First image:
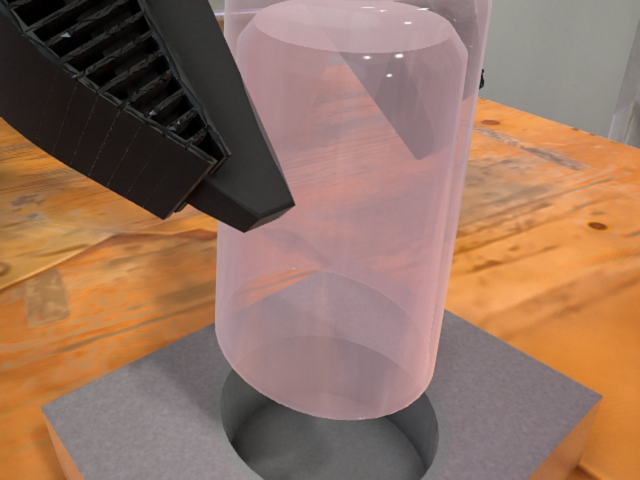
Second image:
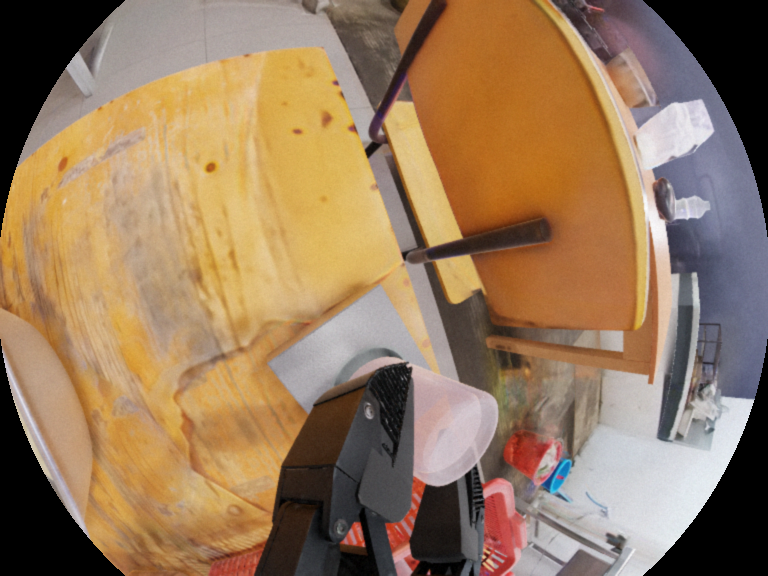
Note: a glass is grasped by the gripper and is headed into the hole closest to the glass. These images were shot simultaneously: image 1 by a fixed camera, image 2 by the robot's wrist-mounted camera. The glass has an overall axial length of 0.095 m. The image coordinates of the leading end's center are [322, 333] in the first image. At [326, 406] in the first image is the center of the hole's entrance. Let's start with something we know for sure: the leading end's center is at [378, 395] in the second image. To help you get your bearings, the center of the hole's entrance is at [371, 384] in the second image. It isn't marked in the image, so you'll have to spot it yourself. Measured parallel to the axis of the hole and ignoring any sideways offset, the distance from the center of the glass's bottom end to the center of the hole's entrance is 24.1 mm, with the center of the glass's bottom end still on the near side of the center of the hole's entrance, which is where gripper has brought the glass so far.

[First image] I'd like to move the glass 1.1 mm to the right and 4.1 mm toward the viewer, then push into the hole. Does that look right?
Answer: No. Swing the glass's tail end 3 deg to the left and 3 deg away from the viewer, pivoting on its leading end. Then make that move, and push it straight in.
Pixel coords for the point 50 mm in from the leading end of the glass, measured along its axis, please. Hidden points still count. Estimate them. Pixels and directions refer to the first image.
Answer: [335, 173]
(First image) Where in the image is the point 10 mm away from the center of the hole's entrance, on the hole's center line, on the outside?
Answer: [326, 381]
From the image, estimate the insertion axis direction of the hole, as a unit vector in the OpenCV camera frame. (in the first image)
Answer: [0.00, 0.87, 0.49]
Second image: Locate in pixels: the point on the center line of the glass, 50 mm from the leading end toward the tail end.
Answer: [417, 417]
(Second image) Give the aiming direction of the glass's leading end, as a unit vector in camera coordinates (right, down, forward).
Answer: [-0.47, 0.07, 0.88]
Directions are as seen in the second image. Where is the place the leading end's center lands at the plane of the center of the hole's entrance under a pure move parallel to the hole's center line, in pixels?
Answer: [367, 385]
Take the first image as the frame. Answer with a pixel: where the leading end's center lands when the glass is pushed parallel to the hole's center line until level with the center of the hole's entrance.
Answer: [322, 395]
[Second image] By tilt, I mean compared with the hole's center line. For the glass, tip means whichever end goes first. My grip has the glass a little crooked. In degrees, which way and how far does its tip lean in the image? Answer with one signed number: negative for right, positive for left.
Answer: 4°
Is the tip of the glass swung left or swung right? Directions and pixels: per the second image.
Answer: It's swung left.
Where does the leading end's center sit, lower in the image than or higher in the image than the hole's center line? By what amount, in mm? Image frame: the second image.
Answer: Lower, 0.4 mm
